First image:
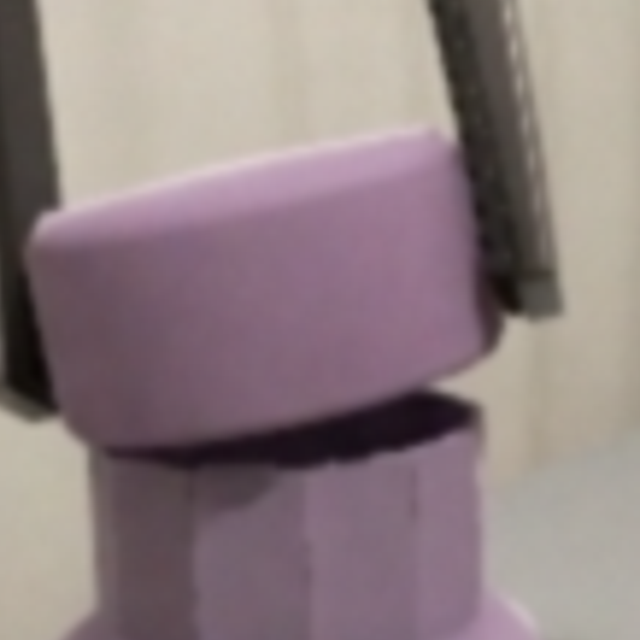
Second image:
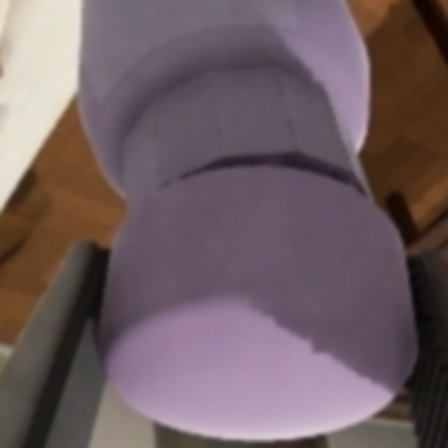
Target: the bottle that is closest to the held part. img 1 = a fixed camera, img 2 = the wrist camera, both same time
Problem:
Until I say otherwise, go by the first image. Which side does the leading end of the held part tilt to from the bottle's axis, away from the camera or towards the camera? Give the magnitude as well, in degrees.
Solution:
1° towards
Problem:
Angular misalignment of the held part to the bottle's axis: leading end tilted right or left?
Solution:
right
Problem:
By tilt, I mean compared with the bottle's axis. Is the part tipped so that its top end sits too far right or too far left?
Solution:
left
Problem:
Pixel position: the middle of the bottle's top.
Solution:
[287, 422]
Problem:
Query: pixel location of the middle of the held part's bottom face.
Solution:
[285, 383]
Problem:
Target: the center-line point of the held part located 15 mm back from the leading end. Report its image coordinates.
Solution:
[260, 265]
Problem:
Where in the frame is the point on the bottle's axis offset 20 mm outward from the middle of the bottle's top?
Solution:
[278, 262]
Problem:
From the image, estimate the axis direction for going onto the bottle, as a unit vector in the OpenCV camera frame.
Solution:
[0.08, 1.00, 0.02]
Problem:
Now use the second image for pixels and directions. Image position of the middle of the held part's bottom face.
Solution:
[257, 261]
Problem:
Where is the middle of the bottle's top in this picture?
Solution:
[253, 240]
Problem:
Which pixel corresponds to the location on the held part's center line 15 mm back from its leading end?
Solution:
[257, 329]
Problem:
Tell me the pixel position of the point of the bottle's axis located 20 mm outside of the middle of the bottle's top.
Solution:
[269, 327]
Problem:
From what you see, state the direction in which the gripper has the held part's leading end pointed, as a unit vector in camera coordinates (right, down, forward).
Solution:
[0.01, -0.73, 0.68]
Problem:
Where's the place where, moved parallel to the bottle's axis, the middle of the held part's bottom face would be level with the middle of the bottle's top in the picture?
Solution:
[253, 241]
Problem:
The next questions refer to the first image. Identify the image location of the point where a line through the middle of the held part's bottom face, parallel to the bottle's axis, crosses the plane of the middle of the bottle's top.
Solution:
[287, 422]
